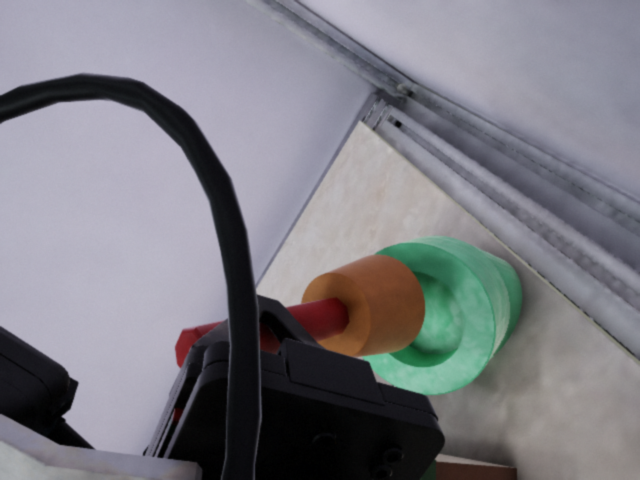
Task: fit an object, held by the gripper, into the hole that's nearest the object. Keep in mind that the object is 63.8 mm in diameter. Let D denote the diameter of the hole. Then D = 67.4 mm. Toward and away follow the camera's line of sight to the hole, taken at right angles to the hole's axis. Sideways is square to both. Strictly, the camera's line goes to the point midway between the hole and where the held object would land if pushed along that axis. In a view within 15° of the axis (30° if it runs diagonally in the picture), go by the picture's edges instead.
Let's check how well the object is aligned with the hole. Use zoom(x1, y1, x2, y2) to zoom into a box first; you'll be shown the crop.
zoom(150, 180, 450, 480)
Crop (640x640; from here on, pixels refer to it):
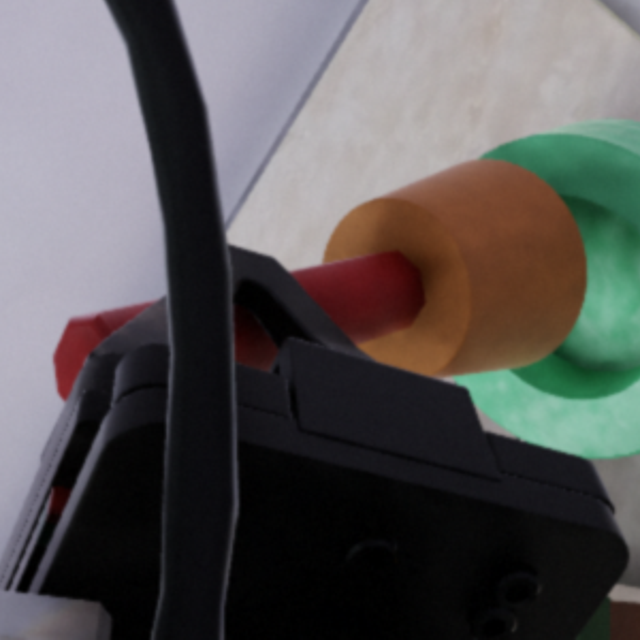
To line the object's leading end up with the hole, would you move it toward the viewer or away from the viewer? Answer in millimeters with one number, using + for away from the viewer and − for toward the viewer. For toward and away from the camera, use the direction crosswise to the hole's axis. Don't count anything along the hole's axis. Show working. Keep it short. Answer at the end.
Leading end at (489, 263), hole at (564, 297)
Gap along the axis ≈ 28.3 mm
Pushed straight in, it lands at (524, 244)
Its miss has a component of 4.1 px away from the viewer
Scale that way ≈ 2.77 px/mm
Offset = 4.1 / 2.77 = 1.5 mm
=> -1.5
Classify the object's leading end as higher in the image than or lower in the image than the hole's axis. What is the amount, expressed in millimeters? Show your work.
Leading end at (489, 263), hole at (564, 297)
Gap along the axis ≈ 28.3 mm
Pushed straight in, it lands at (524, 244)
Its miss has a component of 65.9 px toward the top of the picture
Scale that way ≈ 3.14 px/mm
Offset = 65.9 / 3.14 = 21.0 mm
=> 21.0 mm higher
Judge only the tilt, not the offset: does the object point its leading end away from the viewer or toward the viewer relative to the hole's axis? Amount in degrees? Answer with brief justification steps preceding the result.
If it were straight, the object would be seen about 28° from end-on
It's seen about 30° from end-on
Its back end leans 30 - 28 = 2° away from the viewer, so its leading end points toward the viewer
=> 2 degrees toward
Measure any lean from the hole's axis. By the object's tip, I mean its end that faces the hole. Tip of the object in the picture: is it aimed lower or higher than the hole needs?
lower
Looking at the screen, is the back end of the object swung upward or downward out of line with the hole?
upward
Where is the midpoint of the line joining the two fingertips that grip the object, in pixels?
(223, 309)
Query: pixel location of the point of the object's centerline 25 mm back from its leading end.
(445, 275)
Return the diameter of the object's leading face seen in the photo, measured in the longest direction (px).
212
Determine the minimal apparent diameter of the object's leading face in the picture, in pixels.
181
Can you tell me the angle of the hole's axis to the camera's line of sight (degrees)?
26
